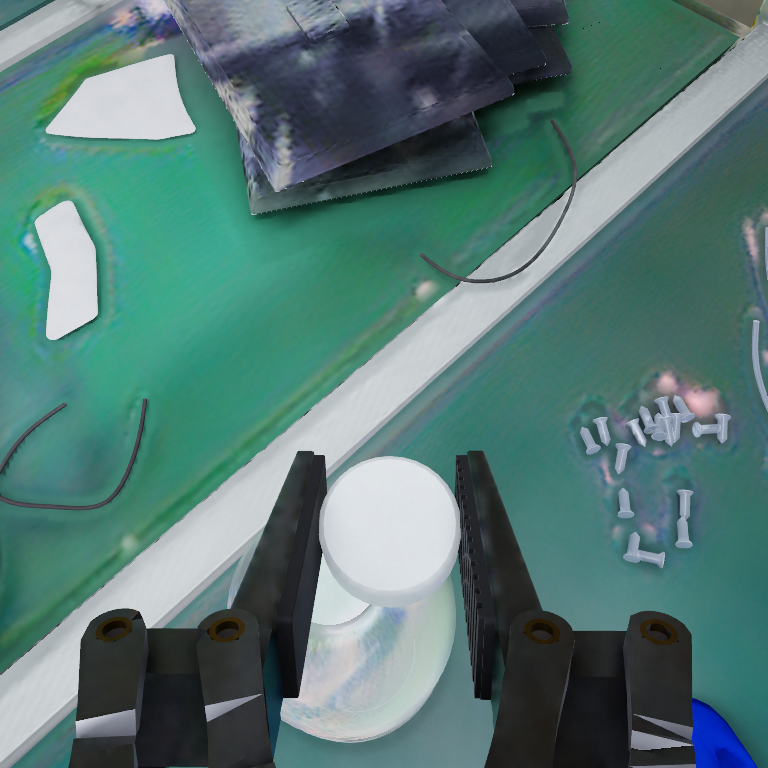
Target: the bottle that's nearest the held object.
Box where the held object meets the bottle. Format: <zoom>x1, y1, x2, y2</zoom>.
<zoom>100, 290, 490, 680</zoom>
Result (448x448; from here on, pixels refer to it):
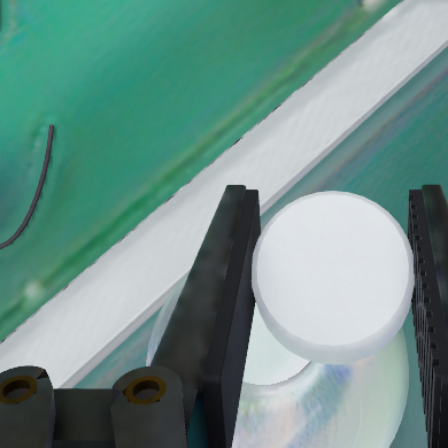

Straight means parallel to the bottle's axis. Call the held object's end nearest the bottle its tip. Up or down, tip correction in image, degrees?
Down 3°

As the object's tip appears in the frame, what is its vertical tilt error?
Tip tilted up

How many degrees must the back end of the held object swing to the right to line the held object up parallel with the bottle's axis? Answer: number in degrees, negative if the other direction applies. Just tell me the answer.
-1

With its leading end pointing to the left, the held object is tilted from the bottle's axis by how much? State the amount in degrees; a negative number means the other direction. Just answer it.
1

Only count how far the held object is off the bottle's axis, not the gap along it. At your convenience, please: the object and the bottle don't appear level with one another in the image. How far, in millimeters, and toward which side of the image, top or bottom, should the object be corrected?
Toward the bottom, 3.1 mm

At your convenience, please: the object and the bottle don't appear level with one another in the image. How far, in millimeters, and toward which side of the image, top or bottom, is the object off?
Toward the top, 3.1 mm

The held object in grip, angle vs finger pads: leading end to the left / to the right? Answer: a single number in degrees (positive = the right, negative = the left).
0

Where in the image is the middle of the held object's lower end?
[333, 284]

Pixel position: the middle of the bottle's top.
[265, 324]

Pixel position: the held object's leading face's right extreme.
[411, 283]

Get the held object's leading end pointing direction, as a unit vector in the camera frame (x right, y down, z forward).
[0.02, 0.41, 0.91]

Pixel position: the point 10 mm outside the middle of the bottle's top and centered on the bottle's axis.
[260, 315]

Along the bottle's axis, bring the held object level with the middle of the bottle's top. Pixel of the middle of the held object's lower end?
[337, 311]
